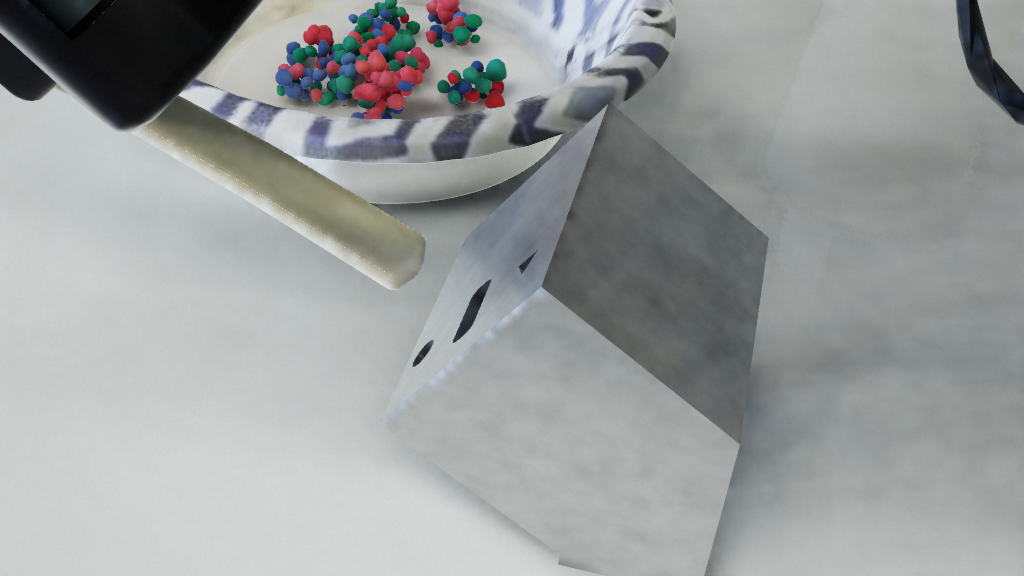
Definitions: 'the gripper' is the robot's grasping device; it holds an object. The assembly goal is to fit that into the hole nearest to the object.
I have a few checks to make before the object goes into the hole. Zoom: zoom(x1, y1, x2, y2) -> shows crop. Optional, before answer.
zoom(130, 30, 550, 450)
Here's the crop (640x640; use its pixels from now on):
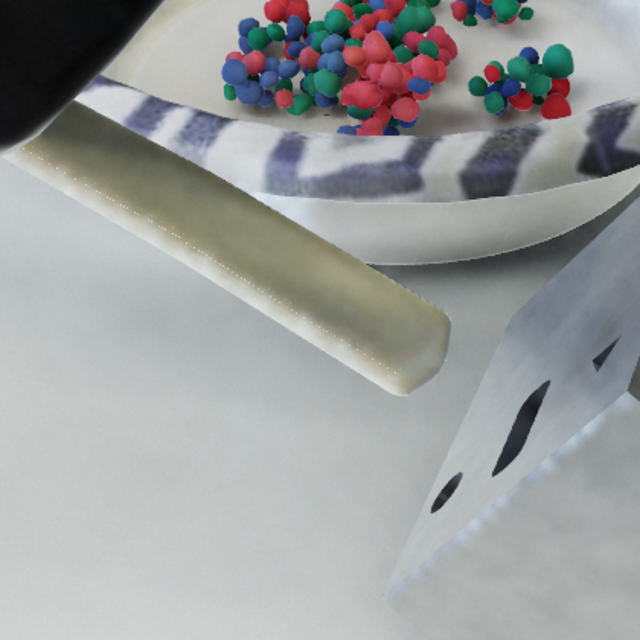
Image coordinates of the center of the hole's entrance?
[521, 427]
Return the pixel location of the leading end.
[443, 365]
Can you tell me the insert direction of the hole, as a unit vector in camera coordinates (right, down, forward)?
[0.76, 0.60, 0.24]
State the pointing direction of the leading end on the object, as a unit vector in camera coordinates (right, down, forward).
[0.85, 0.52, 0.13]
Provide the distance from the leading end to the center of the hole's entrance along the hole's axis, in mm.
11.8 mm
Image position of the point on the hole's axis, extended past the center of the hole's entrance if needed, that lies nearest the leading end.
[438, 363]
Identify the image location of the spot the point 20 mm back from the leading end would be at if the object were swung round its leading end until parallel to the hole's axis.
[294, 250]
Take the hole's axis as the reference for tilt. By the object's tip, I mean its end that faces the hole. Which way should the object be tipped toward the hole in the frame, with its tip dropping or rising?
dropping
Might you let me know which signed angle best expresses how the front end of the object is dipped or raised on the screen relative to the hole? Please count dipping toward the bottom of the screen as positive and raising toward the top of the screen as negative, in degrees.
-6°
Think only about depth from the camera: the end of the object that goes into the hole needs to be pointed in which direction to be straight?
Away from the camera
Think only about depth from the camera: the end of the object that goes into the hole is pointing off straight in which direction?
Toward the camera
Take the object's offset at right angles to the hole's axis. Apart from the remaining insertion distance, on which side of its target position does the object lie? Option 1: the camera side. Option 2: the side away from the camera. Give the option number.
1
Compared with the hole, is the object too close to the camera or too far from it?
Too close
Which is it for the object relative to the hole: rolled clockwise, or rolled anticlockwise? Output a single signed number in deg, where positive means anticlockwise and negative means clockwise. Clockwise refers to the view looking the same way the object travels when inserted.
-11
